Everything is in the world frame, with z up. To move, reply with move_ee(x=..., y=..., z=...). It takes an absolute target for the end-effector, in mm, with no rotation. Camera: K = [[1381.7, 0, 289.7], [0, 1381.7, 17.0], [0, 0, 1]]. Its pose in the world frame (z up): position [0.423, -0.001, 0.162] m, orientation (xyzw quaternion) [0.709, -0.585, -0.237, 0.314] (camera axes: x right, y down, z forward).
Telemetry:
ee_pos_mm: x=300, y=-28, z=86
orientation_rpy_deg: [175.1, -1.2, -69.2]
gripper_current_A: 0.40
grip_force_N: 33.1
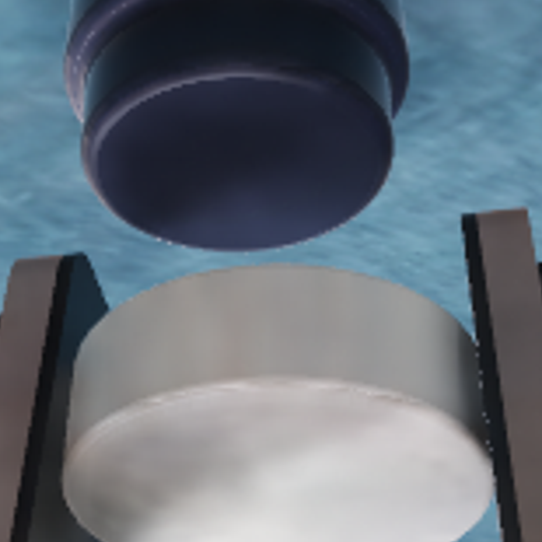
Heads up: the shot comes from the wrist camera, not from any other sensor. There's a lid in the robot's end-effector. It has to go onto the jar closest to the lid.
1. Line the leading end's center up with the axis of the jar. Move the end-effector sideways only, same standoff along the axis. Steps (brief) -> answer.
Now at x=300, y=-28, z=86
Move by x=2, y=4, z=0
x: 300 + 2 = 302
y: -28 + 4 = -24
z: 86 + 0 = 86
Answer: move_ee(x=302, y=-24, z=86)
